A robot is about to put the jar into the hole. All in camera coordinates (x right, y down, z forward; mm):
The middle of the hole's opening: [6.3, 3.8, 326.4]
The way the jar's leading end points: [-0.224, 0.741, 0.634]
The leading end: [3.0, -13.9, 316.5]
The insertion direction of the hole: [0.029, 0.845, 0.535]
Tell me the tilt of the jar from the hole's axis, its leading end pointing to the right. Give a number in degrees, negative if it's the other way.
-14.6
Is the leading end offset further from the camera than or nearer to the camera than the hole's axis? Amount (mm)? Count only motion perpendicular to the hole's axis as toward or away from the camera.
Further, 1.2 mm
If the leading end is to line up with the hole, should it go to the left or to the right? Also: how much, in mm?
Right, 2.7 mm
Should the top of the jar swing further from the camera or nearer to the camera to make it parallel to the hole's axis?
Further
